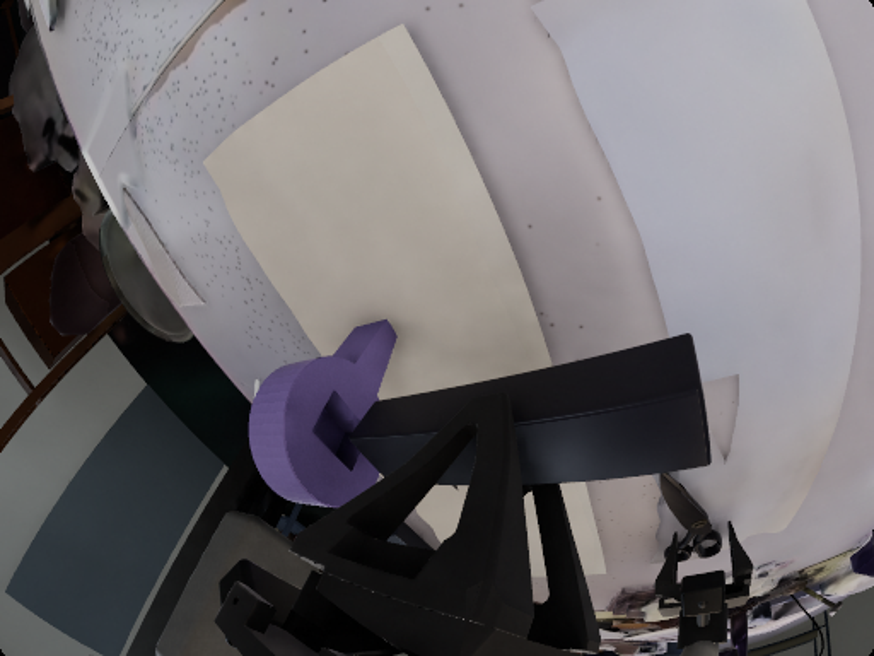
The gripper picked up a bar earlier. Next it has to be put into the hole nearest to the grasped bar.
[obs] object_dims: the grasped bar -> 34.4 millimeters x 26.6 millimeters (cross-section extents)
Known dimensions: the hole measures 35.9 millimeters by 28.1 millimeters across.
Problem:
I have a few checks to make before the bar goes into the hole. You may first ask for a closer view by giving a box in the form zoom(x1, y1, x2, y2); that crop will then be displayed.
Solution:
zoom(260, 236, 680, 656)
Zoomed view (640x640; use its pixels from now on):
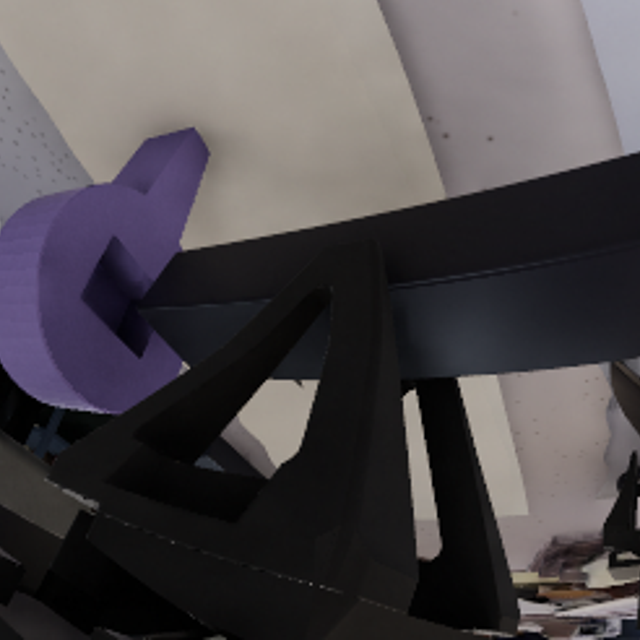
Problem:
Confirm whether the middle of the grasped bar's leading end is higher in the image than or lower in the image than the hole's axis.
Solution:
lower
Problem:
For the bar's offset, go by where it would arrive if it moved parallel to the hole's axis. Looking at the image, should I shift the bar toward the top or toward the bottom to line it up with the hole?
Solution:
Shift it toward the top of the image.
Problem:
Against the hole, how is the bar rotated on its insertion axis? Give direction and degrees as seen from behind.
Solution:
Clockwise 7°
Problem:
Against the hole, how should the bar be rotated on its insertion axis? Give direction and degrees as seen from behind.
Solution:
Anticlockwise 7°
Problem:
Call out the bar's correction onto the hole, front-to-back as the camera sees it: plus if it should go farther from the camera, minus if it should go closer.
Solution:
-5.2 mm
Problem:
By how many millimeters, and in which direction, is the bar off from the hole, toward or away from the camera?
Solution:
5.2 mm away from the camera
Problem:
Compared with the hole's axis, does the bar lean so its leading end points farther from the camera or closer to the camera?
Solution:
farther
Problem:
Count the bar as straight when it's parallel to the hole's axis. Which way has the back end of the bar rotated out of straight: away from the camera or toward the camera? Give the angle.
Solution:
Toward the camera, 14°
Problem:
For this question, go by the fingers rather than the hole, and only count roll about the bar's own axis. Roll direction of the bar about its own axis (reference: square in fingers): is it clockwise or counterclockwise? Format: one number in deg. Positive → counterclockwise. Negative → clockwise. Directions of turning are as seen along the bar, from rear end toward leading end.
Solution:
-6
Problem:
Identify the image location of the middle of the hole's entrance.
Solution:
(126, 298)
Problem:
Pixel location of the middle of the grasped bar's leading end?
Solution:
(185, 314)
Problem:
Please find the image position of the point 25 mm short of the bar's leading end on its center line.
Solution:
(240, 311)
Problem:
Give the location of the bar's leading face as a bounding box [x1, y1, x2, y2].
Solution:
[132, 250, 232, 377]
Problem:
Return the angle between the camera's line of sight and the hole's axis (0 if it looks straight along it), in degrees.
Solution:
49
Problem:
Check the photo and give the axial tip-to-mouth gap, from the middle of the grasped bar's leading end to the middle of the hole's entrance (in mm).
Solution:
20.9
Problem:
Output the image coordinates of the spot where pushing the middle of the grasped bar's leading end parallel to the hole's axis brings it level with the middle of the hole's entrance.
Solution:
(137, 316)
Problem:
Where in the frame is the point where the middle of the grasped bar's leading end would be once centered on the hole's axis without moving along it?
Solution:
(175, 295)
